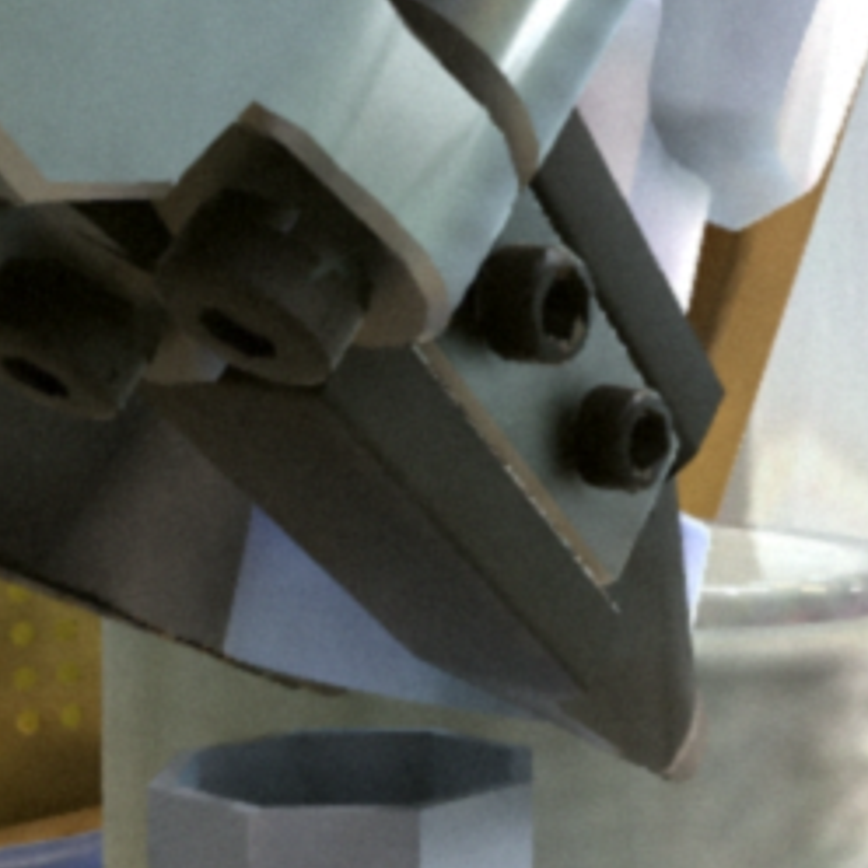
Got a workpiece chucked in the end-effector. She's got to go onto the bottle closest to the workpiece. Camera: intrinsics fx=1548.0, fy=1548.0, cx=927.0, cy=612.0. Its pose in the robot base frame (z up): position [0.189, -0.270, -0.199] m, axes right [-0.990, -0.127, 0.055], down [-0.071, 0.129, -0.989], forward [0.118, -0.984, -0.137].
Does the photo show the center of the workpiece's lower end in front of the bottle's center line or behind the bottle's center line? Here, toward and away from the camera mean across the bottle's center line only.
behind
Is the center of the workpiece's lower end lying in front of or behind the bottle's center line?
behind
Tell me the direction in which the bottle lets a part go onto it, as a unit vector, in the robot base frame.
[0.00, 0.00, -1.00]
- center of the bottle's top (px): (353, 766)
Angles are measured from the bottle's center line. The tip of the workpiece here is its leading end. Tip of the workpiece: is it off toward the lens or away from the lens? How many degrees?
Toward the lens, 6°
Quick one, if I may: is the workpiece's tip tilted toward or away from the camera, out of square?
Toward
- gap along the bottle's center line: 5.3 mm
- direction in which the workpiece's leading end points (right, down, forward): [-0.19, 0.98, -0.03]
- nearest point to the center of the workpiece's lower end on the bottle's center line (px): (353, 694)
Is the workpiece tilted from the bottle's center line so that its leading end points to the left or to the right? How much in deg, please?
11° left
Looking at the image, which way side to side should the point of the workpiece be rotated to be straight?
Right
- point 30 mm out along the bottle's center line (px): (354, 346)
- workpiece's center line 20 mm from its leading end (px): (510, 426)
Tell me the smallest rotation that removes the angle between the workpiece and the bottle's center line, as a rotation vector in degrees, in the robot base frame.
[-10, 7, 0]
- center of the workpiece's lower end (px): (456, 689)
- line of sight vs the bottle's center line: 76°
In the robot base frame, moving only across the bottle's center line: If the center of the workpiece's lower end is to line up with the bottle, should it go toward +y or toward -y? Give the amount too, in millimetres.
4.8 mm +y
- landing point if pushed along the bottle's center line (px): (455, 757)
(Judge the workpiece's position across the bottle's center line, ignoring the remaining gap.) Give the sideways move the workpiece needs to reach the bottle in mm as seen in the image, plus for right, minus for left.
-7.1 mm
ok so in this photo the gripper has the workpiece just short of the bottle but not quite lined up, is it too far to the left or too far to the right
too far to the right
